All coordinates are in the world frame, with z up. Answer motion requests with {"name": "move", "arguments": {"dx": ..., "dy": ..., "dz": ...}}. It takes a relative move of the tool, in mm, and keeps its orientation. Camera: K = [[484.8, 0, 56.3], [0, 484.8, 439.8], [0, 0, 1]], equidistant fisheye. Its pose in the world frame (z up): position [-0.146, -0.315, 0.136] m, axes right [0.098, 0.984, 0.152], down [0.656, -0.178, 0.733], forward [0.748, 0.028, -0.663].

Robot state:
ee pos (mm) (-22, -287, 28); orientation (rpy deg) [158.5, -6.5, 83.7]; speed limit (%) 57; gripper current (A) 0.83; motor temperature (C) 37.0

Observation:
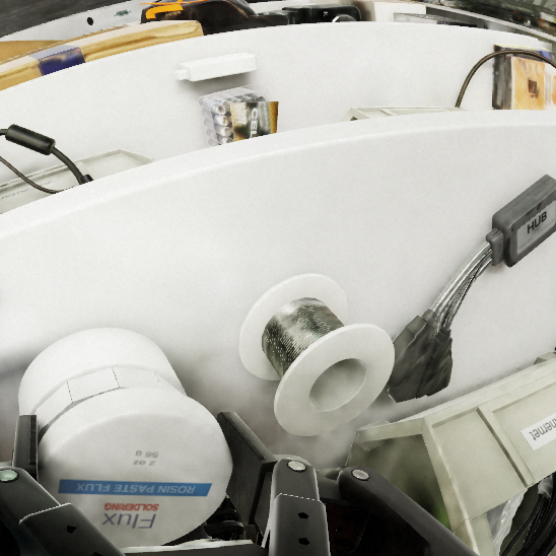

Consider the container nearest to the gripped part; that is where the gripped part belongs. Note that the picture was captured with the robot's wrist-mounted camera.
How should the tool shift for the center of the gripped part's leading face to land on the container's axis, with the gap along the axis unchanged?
{"name": "move", "arguments": {"dx": 2, "dy": -3, "dz": 0}}
